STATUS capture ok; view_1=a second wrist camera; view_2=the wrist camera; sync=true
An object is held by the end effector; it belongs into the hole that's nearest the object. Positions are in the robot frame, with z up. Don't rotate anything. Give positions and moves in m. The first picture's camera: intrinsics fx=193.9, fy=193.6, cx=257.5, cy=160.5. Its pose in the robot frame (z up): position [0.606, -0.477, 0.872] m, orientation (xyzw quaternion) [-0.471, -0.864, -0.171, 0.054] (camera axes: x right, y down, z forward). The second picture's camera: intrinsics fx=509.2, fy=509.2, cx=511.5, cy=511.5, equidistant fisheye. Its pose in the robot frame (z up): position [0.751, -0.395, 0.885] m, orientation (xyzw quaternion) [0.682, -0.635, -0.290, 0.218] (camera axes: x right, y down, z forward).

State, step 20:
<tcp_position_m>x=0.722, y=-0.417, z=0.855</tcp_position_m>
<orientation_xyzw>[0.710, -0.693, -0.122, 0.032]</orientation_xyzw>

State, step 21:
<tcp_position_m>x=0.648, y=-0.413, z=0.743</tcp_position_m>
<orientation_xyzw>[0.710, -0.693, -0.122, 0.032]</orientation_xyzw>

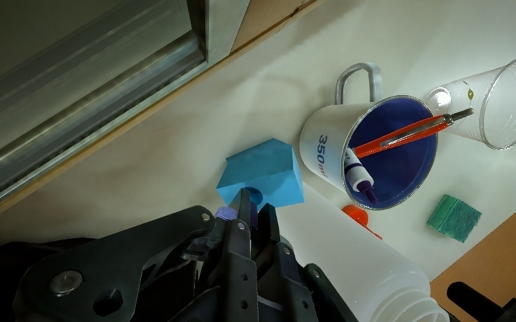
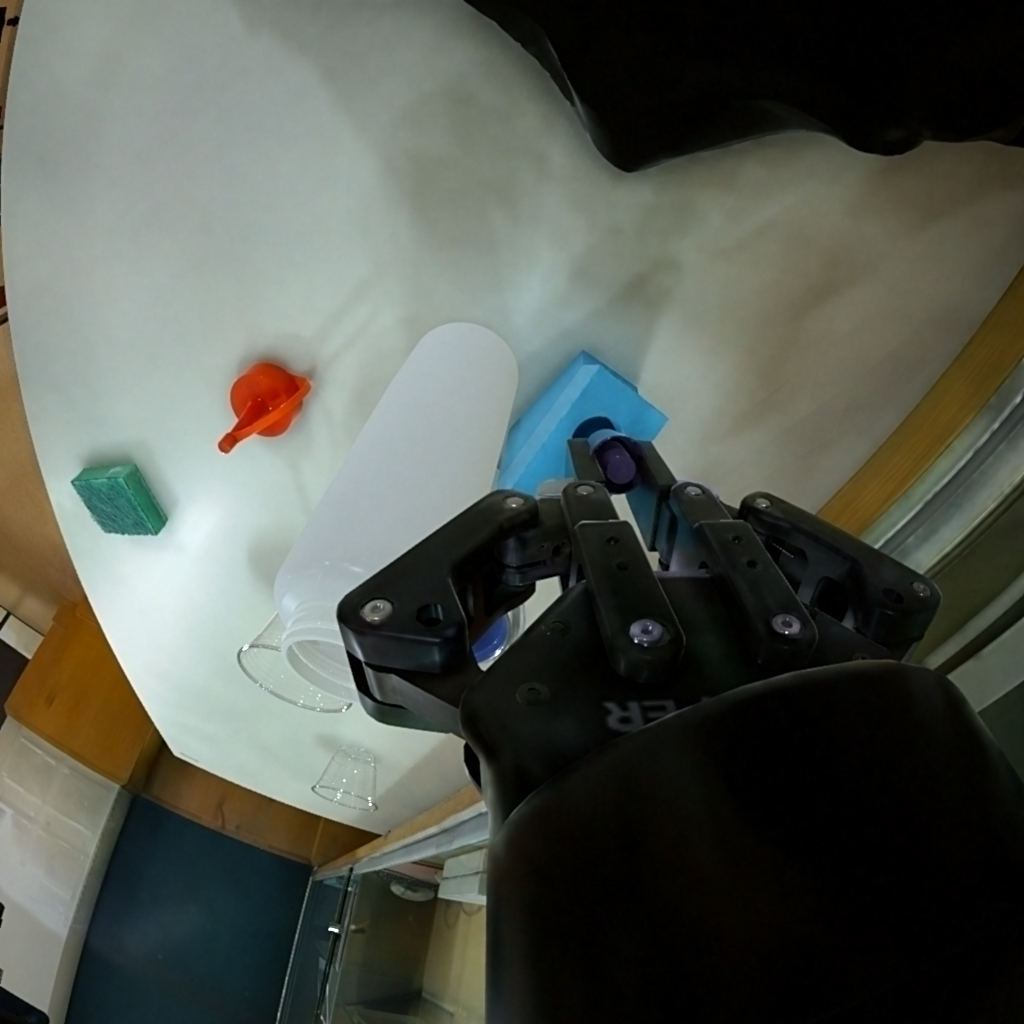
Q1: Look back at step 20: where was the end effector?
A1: x=0.722, y=-0.417, z=0.855
